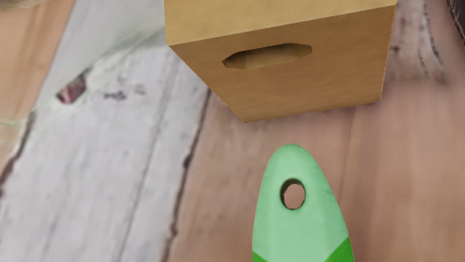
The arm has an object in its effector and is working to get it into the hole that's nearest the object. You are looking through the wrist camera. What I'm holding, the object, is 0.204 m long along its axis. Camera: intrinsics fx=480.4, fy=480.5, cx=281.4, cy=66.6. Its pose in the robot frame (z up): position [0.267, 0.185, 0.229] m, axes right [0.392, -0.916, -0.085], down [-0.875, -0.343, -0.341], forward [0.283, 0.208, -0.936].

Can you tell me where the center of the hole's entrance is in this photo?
(267, 56)
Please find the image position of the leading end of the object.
(288, 145)
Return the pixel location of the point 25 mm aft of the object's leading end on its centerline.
(299, 231)
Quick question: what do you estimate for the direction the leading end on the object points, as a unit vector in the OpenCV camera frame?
[-0.11, -0.87, 0.49]
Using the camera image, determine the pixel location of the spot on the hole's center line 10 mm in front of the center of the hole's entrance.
(270, 85)
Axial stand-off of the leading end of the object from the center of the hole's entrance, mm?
30.7 mm
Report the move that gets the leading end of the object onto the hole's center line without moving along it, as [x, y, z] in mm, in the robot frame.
[-1.6, 2.8, -3.2]
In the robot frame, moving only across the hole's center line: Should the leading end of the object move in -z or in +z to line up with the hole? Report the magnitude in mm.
-z, 3.2 mm
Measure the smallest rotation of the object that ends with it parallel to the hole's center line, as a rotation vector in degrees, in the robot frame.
[4, -7, 0]
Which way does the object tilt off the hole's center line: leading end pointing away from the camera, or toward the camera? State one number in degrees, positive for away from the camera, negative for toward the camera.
8.7
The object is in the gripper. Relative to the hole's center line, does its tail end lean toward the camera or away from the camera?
Toward
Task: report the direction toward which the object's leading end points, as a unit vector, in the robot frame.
[0.85, 0.50, -0.15]
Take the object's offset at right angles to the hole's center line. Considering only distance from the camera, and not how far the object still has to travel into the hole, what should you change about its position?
Move it farther from the camera
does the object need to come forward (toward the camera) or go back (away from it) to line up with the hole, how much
back, 3.4 mm
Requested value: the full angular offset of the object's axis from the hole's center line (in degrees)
8.7°
